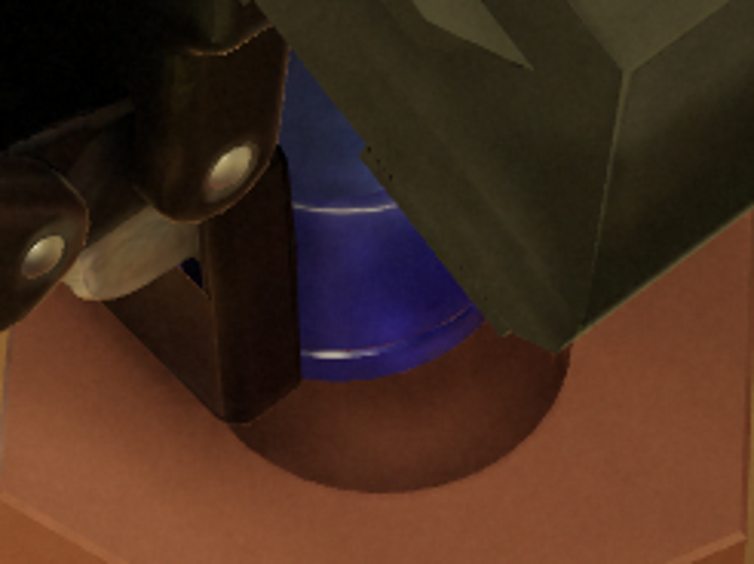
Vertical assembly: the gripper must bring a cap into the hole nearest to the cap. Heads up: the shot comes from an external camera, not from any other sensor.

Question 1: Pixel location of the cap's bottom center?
(345, 245)

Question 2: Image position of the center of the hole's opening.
(380, 329)

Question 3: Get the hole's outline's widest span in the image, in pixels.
383

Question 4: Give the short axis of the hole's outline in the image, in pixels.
322

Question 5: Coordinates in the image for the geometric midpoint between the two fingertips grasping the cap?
(356, 228)

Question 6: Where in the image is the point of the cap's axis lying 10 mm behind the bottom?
(338, 170)

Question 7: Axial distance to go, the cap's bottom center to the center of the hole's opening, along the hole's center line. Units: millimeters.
5.1 mm

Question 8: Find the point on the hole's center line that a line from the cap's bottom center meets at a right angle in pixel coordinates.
(382, 296)

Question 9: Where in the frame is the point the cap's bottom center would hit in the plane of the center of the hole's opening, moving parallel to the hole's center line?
(344, 278)

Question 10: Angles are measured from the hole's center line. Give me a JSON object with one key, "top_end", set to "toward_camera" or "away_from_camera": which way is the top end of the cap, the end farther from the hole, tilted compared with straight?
{"top_end": "away_from_camera"}

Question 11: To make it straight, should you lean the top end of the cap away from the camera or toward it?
toward

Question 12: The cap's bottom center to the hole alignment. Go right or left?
right

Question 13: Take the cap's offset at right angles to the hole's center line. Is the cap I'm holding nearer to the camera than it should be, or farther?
It's farther than it should be.

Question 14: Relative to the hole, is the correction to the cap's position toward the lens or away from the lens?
Toward the lens

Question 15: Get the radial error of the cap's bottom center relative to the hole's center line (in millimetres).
5.8
